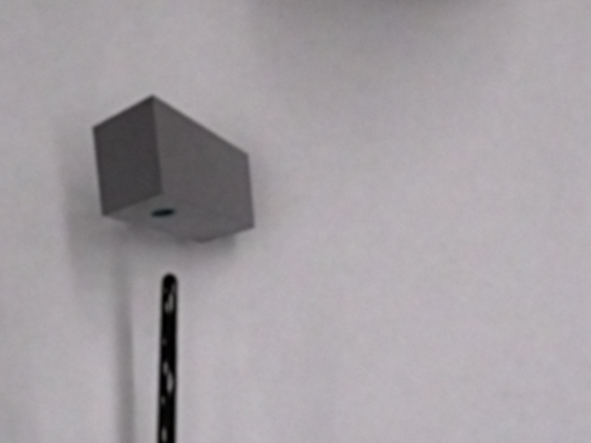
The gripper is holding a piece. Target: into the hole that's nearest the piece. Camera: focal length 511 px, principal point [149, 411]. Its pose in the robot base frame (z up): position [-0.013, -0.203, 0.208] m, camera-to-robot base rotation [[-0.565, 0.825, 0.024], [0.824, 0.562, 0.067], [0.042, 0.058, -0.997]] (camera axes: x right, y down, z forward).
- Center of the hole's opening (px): [163, 213]
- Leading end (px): [169, 273]
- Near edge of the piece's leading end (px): [169, 271]
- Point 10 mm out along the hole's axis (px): [166, 245]
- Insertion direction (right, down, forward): [-0.10, -0.99, -0.06]
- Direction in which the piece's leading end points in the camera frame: [0.01, -1.00, -0.09]
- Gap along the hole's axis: 18.8 mm
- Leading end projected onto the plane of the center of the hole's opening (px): [163, 213]
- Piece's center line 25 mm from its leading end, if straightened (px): [177, 351]

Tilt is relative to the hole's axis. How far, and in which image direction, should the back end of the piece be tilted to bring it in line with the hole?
7° to the right

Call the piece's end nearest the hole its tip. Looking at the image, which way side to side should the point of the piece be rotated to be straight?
Left

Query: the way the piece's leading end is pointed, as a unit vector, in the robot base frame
[-0.83, -0.55, 0.03]

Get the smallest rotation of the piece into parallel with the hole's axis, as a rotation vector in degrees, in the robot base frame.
[1, -1, 7]

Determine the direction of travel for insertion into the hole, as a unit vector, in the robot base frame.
[-0.76, -0.65, 0.00]
